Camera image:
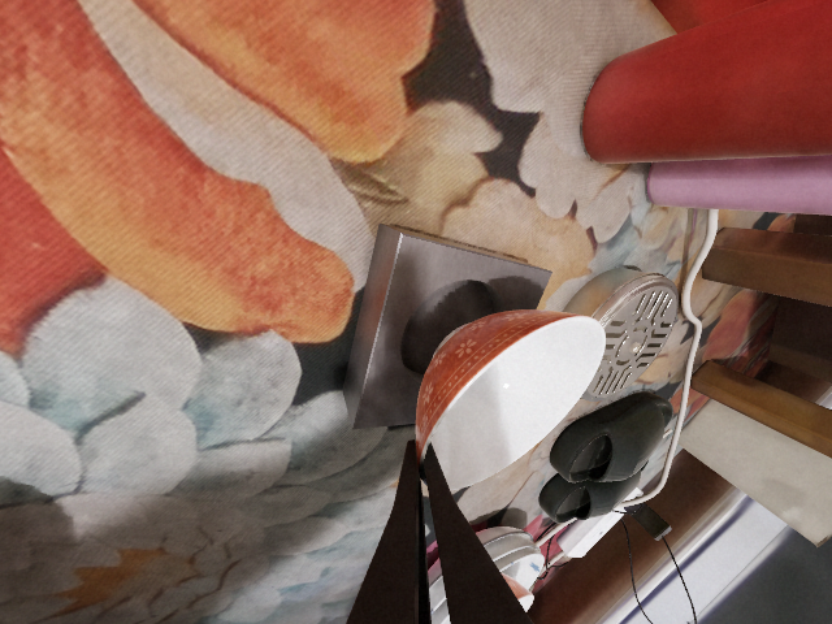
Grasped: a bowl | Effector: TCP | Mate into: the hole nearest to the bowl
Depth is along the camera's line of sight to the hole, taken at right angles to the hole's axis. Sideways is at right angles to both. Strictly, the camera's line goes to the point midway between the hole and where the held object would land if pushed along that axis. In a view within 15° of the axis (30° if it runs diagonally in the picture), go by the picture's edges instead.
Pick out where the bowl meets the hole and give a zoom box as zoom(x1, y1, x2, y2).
zoom(310, 200, 560, 450)
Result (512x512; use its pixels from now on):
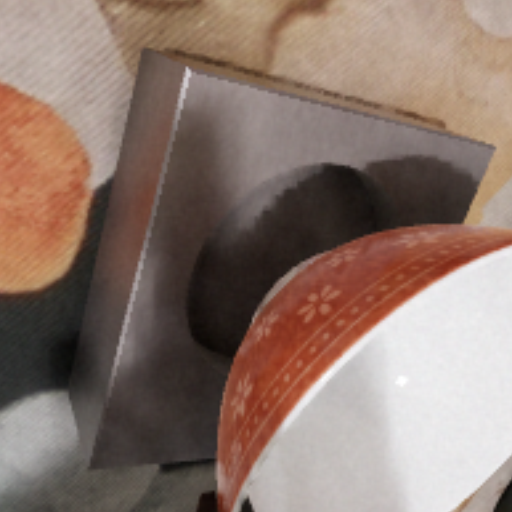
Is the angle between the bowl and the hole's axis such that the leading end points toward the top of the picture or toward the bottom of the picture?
Up
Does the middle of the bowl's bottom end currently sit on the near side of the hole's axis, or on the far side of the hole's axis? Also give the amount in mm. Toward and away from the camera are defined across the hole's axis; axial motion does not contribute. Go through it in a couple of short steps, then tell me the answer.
Leading end at [313, 312], hole at [302, 282]
Gap along the axis ≈ 4.6 mm
Pushed straight in, it lands at [305, 305]
Its miss has a component of 18.2 px to the far side
Scale that way ≈ 2.39 px/mm
Offset = 18.2 / 2.39 = 7.6 mm
Answer: 7.6 mm to the far side
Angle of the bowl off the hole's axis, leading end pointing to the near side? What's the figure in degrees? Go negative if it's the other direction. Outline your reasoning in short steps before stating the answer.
Leading end at [313, 312]
30 mm back along its center line: [379, 383]
If it were straight, that would be at [375, 373]
The difference has a component of 11.6 px to the far side
At about 2.38 px/mm, that's 11.6 / 2.38 = 4.9 mm
Its rear end leans asin(4.9 / 30) = 9° that way, so its leading end points to the near side
Answer: 9
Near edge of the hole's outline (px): [228, 210]
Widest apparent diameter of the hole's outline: 247 px
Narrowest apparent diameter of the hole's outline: 183 px
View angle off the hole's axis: 43°
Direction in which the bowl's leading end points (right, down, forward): [-0.46, -0.51, 0.73]
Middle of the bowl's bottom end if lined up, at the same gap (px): [310, 289]
